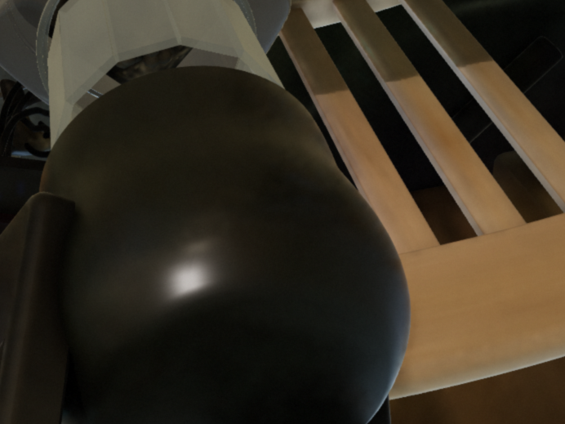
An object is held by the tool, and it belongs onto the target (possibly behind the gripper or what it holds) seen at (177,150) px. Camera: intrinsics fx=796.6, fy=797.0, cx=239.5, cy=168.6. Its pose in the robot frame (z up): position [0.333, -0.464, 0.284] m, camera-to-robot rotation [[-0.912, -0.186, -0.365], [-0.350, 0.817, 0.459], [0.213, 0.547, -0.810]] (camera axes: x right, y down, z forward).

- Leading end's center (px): [188, 193]
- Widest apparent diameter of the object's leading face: 293 px
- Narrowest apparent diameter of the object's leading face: 226 px
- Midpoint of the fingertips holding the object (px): [192, 265]
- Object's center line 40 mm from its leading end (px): [245, 397]
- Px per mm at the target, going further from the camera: 5.1
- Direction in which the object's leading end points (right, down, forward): [-0.22, -0.59, 0.78]
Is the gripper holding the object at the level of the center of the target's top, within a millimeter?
No
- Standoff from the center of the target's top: 8.6 mm
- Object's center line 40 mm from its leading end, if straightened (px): [242, 386]
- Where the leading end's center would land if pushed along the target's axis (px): [180, 164]
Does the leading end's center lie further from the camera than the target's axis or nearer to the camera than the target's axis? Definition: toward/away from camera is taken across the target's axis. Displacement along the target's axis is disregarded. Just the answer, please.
Further
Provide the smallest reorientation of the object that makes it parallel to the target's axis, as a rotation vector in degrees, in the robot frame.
[2, 2, 0]
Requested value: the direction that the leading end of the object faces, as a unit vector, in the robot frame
[0.03, -0.04, -1.00]
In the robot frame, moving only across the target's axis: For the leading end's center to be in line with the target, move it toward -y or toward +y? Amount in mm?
-y, 2.6 mm
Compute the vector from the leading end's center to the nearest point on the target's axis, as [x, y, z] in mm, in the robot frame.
[1.4, -2.6, 0.0]
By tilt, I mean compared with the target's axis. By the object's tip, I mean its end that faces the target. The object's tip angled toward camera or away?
toward
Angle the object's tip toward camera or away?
away
